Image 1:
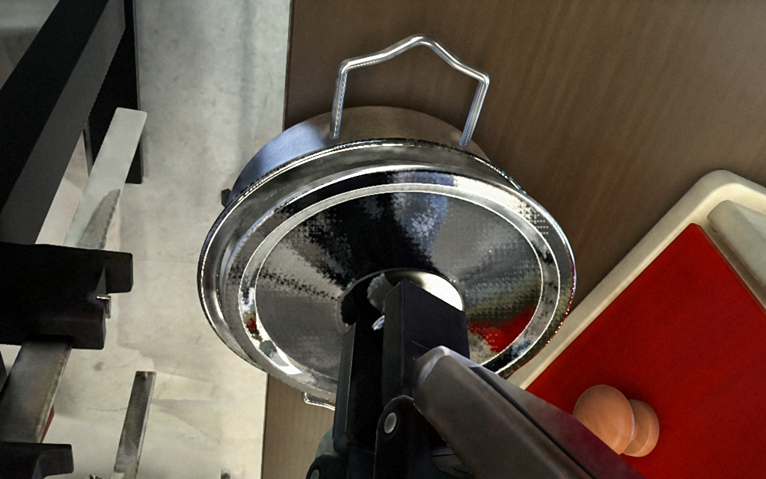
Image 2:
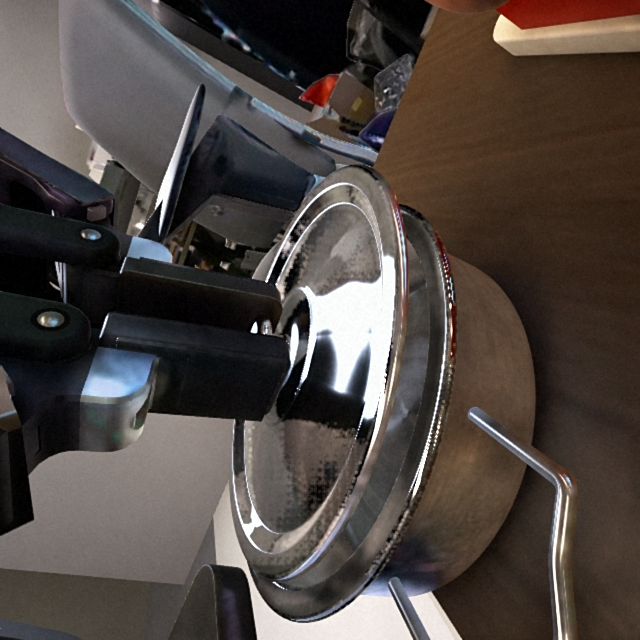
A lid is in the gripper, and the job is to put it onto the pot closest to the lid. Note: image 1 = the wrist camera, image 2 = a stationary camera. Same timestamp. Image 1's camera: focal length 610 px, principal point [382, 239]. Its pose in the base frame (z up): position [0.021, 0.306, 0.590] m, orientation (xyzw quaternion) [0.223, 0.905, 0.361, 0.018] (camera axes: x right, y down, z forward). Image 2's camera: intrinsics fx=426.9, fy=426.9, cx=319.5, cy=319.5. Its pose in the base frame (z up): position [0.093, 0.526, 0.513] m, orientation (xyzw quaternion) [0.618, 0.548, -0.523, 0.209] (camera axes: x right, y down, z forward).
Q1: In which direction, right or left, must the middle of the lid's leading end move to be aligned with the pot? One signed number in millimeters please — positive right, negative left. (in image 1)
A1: -5.6

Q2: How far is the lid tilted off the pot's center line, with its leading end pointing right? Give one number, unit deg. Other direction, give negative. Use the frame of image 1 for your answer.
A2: 4.7

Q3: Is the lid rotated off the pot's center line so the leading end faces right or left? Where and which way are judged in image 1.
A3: right
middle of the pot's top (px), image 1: [376, 289]
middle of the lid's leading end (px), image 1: [399, 302]
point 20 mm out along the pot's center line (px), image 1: [385, 343]
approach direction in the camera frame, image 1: [-0.13, -0.66, 0.74]
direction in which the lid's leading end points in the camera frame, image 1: [-0.05, -0.67, 0.74]
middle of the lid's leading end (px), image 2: [296, 357]
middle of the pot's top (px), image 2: [312, 385]
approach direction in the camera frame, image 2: [0.88, 0.32, 0.36]
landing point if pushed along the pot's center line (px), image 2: [318, 364]
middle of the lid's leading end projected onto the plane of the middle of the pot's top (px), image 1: [396, 286]
